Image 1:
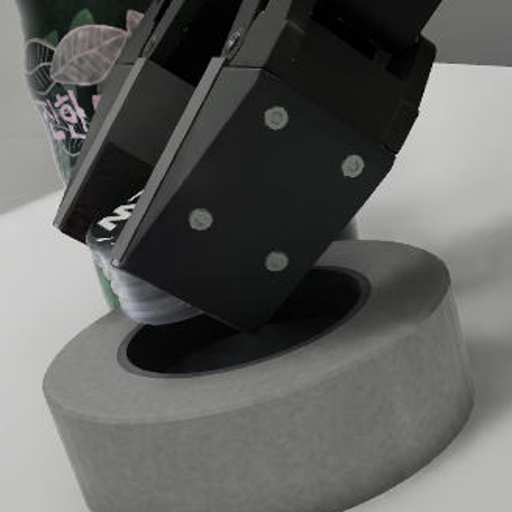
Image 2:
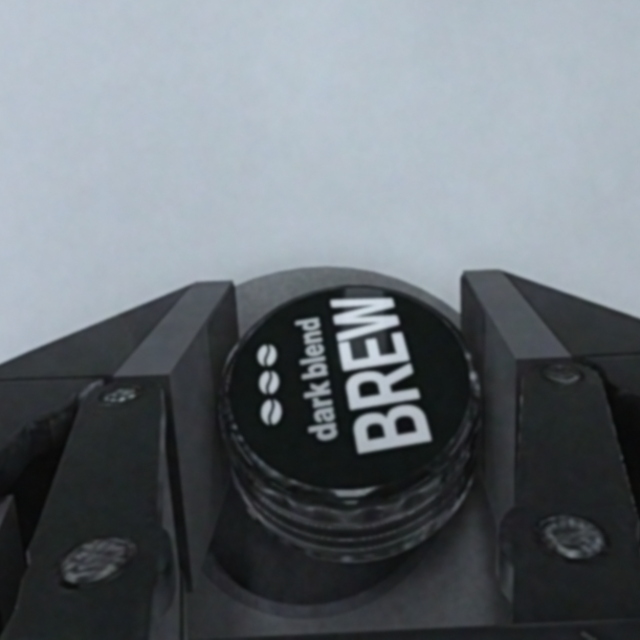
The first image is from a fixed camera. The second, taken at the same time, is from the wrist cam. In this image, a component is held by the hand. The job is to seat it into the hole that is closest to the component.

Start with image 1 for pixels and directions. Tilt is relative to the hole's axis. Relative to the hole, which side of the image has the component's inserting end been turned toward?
Right
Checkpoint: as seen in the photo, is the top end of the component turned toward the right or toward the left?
left
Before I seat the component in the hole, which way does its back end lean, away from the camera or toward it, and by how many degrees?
Toward the camera, by 3.1 degrees.
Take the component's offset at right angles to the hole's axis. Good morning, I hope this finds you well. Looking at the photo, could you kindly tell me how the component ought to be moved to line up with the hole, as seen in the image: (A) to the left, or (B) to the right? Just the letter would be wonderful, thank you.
B
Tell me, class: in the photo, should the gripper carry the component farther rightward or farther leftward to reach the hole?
It should carry it farther rightward.
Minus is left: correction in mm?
2 mm
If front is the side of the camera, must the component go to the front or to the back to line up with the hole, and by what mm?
To the front, 7 mm.
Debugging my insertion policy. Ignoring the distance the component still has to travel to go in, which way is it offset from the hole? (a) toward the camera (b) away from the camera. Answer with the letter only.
b
